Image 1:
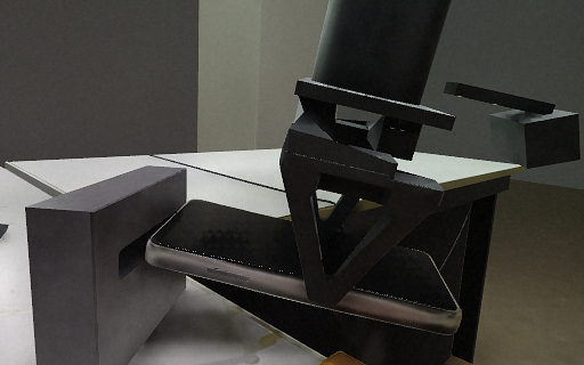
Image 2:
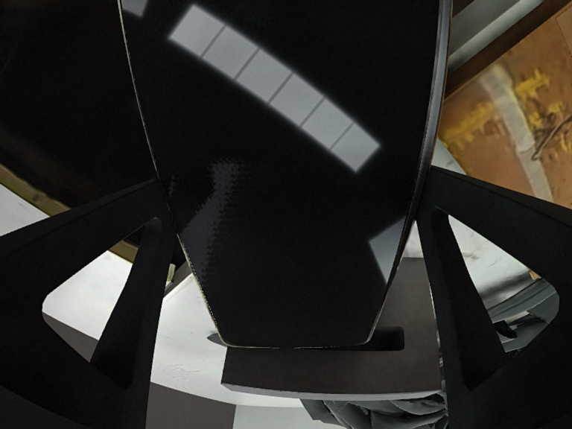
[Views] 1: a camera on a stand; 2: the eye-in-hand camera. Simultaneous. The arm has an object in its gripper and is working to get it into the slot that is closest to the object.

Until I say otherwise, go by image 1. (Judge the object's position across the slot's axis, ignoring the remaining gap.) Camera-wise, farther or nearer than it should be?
Farther
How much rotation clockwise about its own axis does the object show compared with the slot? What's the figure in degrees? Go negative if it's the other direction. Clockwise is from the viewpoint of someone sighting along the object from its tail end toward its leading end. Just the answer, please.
-5.0
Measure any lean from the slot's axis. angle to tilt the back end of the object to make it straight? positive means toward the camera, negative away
+4.4°
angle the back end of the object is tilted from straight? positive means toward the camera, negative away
-4.4°
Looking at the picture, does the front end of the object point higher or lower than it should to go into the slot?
higher
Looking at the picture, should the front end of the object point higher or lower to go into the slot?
lower
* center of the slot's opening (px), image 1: [153, 239]
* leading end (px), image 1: [168, 225]
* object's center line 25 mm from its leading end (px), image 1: [210, 235]
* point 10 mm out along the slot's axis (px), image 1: [171, 240]
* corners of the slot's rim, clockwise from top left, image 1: [118, 251], [178, 209], [178, 230], [119, 281]
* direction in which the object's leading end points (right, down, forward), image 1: [-0.97, -0.22, 0.01]
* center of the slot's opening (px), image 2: [333, 337]
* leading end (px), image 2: [296, 339]
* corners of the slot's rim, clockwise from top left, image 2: [262, 320], [403, 326], [405, 350], [258, 345]
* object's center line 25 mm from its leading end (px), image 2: [296, 314]
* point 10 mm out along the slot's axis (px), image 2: [336, 331]
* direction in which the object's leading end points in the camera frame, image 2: [0.04, 0.78, 0.63]
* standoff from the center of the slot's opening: 0.1 cm
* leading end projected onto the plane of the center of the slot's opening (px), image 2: [296, 339]
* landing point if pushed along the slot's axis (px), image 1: [167, 225]
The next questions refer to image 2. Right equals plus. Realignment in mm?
19 mm
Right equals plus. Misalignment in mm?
-19 mm
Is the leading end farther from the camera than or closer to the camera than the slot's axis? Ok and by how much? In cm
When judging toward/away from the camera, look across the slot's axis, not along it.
0.4 cm closer
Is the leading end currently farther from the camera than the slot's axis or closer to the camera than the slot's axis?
closer
